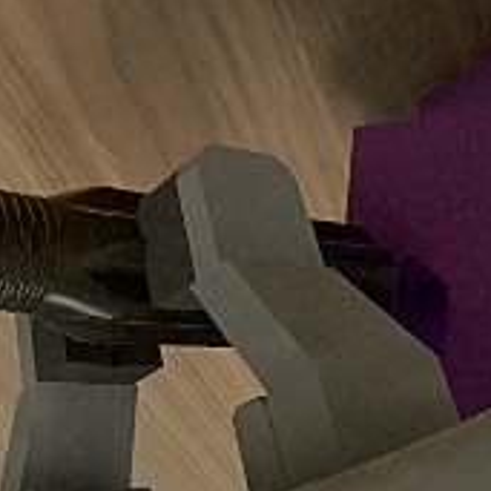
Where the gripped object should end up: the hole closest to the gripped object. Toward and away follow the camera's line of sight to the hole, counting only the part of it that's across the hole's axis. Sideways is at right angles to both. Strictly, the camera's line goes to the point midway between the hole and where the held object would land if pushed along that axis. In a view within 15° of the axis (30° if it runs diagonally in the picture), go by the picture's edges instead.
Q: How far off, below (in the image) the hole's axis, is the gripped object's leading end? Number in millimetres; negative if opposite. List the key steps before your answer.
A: Leading end at [361, 285], hole at [405, 320]
Gap along the axis ≈ 2.7 mm
Pushed straight in, it lands at [373, 286]
Its miss has a component of 33.0 px toward the top of the picture
Scale that way ≈ 5.34 px/mm
Offset = 33.0 / 5.34 = 6.2 mm
Answer: -6.2

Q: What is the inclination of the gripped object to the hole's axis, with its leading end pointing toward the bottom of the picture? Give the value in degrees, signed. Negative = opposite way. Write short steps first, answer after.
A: Leading end at [361, 285]
50 mm back along its center line: [140, 268]
If it were straight, that would be at [108, 264]
The difference has a component of 2.5 px toward the bottom of the picture
At about 6.36 px/mm, that's 2.5 / 6.36 = 0.4 mm
Its tail end leans asin(0.4 / 50) = 0° that way
Answer: 0

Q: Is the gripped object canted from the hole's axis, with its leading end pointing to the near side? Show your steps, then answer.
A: If it were straight, the gripped object would be seen about 53° from end-on
It's seen about 40° from end-on
Its tail end leans 53 - 40 = 13° to the near side, so its leading end points to the far side
Answer: no

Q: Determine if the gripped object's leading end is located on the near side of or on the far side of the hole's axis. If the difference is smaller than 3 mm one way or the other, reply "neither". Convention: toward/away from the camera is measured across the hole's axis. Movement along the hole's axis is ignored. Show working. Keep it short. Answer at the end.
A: Leading end at [361, 285], hole at [405, 320]
Gap along the axis ≈ 2.7 mm
Pushed straight in, it lands at [373, 286]
Its miss has a component of 34.3 px to the far side
Scale that way ≈ 3.42 px/mm
Offset = 34.3 / 3.42 = 10.0 mm
Answer: far side
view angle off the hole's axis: 50 deg
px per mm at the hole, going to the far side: 3.6
